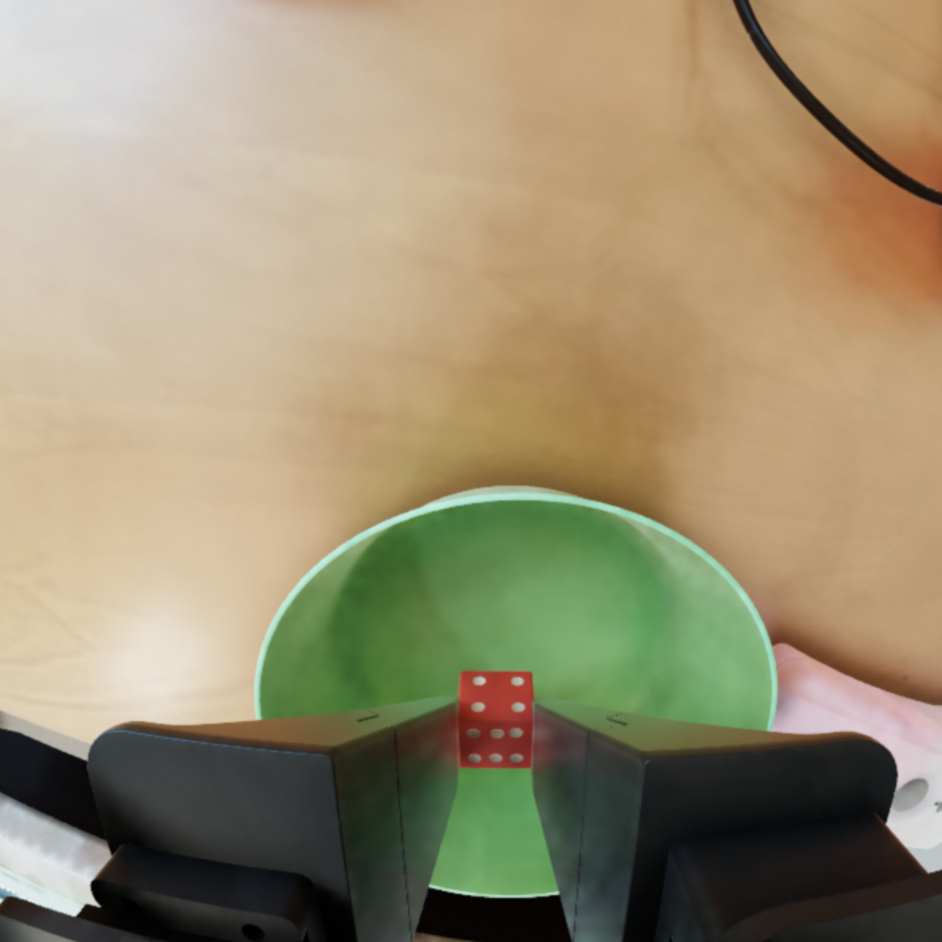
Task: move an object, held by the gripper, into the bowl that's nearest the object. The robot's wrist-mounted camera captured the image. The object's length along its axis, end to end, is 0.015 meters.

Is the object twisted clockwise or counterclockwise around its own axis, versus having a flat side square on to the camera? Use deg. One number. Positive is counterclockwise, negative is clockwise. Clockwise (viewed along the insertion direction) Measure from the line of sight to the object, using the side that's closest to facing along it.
0.6
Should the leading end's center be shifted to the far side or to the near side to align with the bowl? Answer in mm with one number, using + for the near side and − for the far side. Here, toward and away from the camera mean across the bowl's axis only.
-16
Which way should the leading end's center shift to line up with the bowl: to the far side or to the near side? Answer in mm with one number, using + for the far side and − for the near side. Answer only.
16
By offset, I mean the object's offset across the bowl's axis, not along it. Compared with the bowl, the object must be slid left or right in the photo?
Right
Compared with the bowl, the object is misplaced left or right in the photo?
Left
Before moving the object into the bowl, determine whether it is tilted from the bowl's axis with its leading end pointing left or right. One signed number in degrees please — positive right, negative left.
0.9
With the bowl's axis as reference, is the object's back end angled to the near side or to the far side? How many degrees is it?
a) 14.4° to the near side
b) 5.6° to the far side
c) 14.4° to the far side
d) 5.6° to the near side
b
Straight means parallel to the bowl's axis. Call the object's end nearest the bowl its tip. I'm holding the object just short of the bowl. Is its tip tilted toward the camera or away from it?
Toward the camera.
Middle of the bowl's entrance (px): (517, 744)
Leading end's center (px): (496, 694)
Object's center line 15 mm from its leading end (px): (495, 747)
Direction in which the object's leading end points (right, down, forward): [-0.02, -0.44, 0.90]
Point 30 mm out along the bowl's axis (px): (523, 846)
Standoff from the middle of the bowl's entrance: 2 mm
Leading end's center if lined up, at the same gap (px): (518, 749)
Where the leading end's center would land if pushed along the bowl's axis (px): (495, 690)
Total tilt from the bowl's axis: 5.7°
